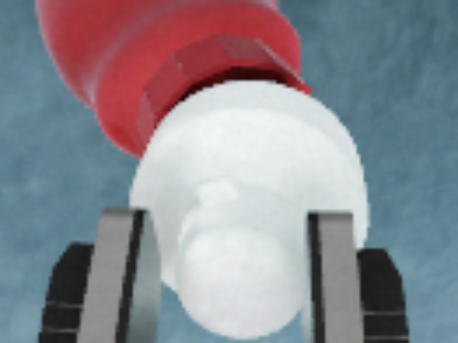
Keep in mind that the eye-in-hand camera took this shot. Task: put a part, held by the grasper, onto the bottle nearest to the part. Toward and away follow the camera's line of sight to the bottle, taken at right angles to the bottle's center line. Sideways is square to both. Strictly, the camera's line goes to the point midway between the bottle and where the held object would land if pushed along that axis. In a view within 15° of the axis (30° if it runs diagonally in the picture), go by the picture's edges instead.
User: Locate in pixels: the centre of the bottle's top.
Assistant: [236, 141]
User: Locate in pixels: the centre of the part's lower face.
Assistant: [252, 183]
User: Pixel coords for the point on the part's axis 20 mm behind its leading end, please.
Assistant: [245, 239]
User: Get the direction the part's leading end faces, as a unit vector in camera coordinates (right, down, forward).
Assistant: [0.02, -0.38, 0.92]
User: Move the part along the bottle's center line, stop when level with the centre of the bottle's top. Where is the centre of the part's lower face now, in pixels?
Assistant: [234, 152]
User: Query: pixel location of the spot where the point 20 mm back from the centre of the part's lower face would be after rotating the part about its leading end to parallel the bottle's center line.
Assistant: [289, 247]
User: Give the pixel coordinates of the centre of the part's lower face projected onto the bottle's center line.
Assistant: [255, 172]
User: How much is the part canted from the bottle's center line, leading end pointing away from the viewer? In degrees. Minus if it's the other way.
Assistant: 17
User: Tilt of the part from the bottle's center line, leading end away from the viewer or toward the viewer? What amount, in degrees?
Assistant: 17 deg away
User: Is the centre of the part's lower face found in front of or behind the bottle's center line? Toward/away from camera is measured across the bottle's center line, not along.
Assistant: Behind
